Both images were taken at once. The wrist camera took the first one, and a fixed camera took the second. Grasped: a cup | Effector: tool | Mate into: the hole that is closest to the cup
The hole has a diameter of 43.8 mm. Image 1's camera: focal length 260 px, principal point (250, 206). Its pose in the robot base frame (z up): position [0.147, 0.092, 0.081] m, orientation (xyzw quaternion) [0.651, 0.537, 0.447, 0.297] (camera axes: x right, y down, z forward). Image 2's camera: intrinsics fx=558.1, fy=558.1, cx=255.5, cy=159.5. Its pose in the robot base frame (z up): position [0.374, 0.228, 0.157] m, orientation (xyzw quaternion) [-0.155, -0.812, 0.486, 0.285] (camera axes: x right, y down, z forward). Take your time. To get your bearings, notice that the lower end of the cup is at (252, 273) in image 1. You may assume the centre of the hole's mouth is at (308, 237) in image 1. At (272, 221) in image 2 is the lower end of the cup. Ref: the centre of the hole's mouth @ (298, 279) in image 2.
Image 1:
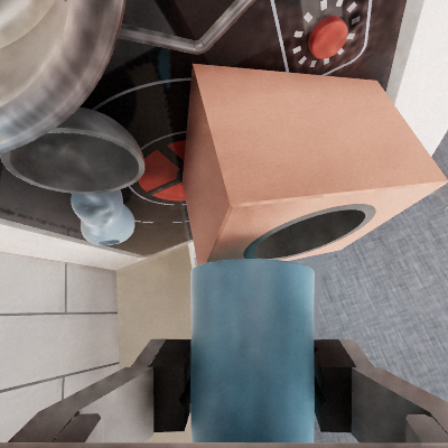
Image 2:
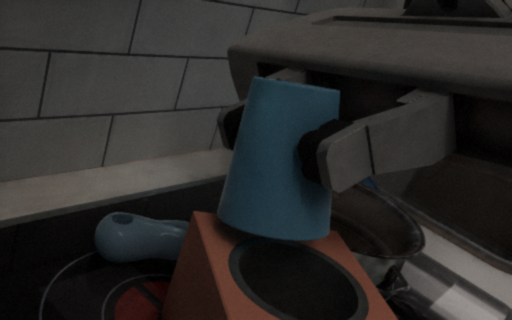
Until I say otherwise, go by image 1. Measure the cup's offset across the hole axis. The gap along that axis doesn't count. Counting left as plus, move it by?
-23.6 mm
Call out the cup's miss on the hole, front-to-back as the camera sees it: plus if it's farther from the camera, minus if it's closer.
-6.2 mm
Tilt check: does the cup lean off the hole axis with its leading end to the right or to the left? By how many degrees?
15° right
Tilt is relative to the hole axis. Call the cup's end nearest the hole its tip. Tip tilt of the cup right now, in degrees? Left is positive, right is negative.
-15°
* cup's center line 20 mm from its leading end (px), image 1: (252, 336)
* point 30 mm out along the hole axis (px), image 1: (340, 320)
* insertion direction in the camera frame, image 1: [-0.26, -0.87, 0.42]
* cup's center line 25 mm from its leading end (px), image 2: (284, 157)
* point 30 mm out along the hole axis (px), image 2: (330, 206)
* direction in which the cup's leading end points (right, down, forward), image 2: [-0.16, 0.97, 0.17]
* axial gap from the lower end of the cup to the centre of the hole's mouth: 7.7 mm
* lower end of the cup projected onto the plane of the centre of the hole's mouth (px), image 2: (266, 238)
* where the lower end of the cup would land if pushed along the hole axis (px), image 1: (246, 252)
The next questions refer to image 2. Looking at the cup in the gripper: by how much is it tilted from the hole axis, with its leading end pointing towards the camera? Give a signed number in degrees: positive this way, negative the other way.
+10
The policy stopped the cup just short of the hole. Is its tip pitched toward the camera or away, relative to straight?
Its tip is pitched toward the camera.
